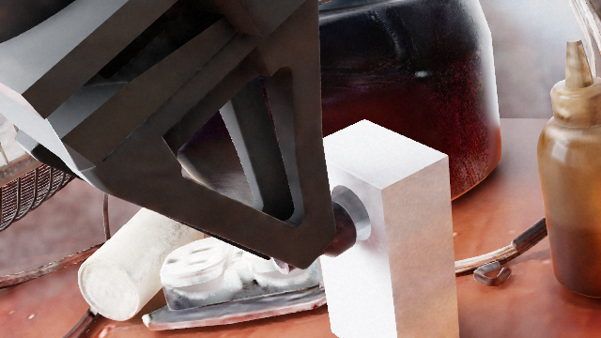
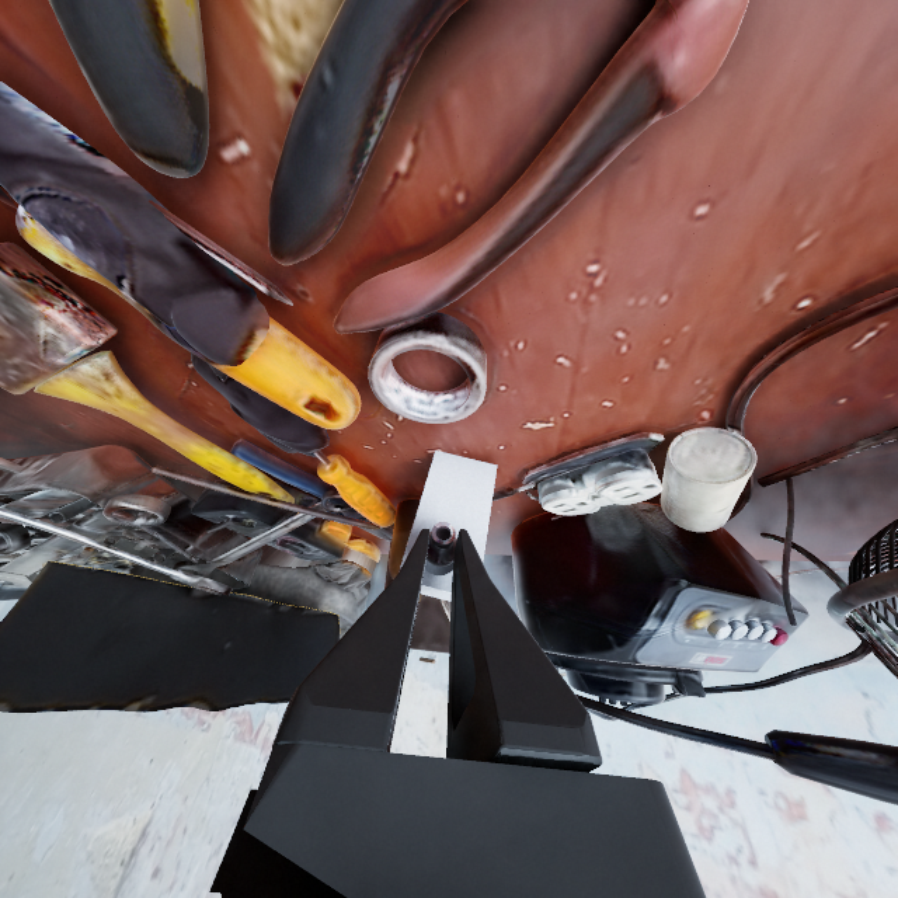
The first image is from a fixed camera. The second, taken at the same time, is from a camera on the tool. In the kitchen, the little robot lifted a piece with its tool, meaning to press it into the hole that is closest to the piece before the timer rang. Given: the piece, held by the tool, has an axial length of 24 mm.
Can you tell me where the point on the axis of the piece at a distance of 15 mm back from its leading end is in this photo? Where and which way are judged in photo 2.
(443, 540)
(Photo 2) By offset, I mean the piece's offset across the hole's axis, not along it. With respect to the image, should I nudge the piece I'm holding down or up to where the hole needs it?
down
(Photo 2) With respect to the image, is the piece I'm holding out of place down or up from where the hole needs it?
up
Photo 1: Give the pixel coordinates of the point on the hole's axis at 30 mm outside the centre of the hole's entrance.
(268, 255)
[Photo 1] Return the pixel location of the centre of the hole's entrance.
(350, 212)
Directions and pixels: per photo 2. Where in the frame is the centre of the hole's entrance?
(438, 556)
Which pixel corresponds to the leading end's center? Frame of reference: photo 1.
(342, 221)
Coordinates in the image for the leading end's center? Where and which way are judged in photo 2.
(440, 550)
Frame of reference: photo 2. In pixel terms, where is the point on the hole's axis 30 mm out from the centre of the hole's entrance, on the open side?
(443, 537)
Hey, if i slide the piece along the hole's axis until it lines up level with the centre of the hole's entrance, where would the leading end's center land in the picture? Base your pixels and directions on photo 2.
(439, 552)
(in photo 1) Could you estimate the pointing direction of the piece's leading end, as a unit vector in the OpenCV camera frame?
[0.80, -0.41, 0.44]
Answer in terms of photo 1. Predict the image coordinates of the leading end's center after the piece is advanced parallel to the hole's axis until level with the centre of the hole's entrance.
(350, 217)
